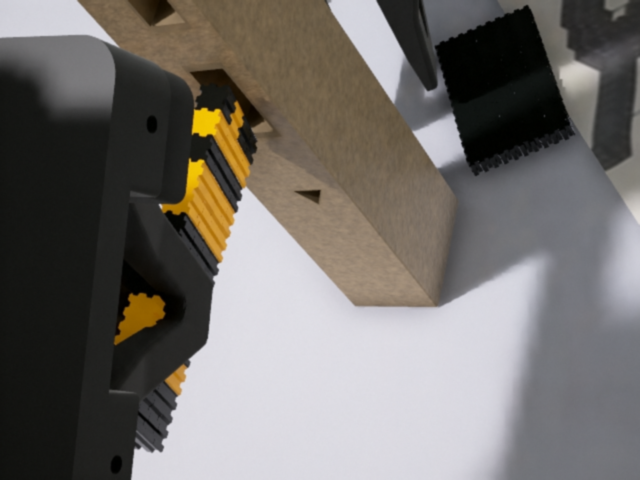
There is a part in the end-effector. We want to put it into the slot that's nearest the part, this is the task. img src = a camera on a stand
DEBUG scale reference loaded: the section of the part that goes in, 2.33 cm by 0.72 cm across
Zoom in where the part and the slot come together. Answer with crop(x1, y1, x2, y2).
crop(130, 30, 390, 290)
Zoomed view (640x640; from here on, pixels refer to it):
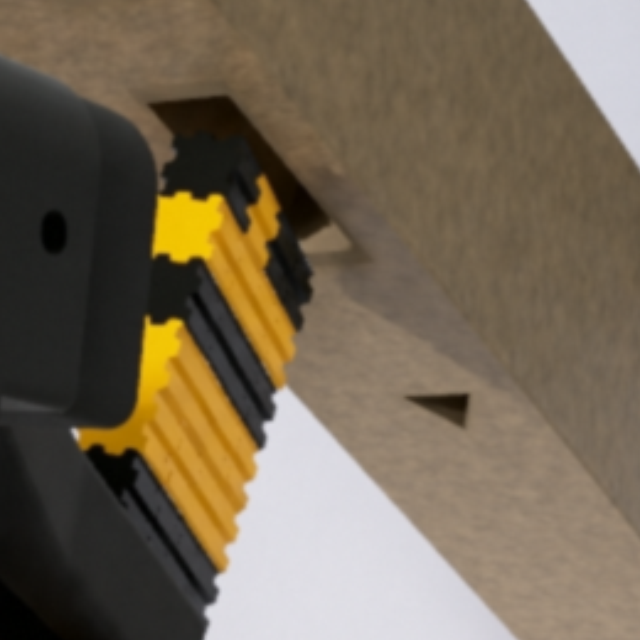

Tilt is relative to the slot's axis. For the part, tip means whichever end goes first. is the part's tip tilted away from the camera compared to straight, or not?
no

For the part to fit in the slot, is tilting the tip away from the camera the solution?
Yes

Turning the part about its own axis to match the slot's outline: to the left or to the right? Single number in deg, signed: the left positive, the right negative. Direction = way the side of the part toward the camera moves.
13

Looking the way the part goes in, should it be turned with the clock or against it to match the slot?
Against it

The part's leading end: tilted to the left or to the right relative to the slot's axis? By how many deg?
1° right

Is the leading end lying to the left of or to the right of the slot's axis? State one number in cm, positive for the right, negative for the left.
0.02

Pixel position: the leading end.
(248, 201)

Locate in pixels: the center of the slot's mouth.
(253, 178)

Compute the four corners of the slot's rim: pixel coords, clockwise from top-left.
(145, 102), (228, 94), (356, 249), (276, 255)

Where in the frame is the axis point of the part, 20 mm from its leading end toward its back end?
(186, 390)

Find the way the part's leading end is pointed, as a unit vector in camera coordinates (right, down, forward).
[0.25, -0.88, 0.40]

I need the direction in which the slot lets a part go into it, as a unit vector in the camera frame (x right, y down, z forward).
[0.22, -0.87, 0.43]

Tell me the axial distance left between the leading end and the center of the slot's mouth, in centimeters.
0.29

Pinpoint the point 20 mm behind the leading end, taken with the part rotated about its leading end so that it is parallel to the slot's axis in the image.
(192, 388)

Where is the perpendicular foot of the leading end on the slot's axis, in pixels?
(245, 204)

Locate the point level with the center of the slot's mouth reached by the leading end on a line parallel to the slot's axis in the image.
(256, 175)
